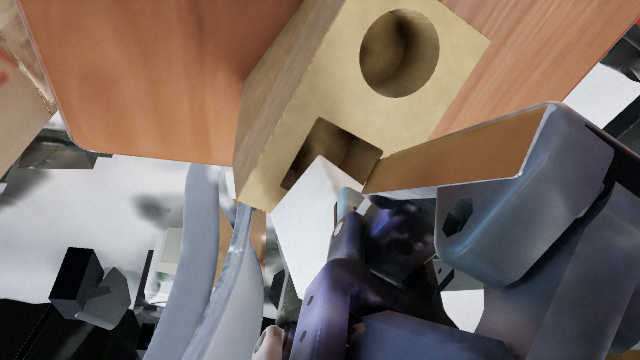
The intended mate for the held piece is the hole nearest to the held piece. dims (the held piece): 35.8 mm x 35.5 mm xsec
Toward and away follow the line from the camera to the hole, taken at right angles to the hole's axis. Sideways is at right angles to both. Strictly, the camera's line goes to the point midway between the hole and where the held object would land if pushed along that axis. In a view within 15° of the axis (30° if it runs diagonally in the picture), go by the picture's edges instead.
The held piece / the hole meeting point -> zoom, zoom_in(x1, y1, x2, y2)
zoom_in(160, 40, 450, 330)
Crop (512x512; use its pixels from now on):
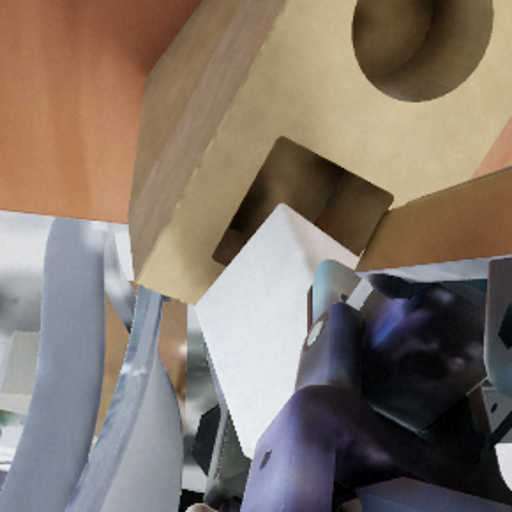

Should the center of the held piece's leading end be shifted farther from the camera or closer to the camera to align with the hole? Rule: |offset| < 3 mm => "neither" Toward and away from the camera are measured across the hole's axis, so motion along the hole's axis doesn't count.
closer

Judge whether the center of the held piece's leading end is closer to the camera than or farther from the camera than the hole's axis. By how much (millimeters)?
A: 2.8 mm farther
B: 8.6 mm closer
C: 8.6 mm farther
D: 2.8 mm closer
C

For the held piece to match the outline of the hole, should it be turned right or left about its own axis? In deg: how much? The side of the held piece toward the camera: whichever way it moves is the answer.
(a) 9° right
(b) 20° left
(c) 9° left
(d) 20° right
c

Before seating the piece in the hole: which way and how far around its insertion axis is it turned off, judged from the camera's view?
clockwise 9°

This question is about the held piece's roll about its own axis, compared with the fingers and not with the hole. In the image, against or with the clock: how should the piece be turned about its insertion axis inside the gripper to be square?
against the clock

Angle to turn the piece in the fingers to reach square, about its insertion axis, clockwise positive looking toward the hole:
-8°

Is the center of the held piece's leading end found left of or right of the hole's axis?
left

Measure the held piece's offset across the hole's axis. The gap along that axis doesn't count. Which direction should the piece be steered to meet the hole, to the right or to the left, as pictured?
It should be steered to the right.
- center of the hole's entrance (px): (304, 227)
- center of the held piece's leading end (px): (289, 290)
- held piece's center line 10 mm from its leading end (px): (297, 310)
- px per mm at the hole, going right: 3.8
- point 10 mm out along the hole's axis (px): (314, 241)
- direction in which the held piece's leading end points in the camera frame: [-0.18, -0.42, 0.89]
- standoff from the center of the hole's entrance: 9.3 mm
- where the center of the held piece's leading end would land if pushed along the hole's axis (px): (281, 275)
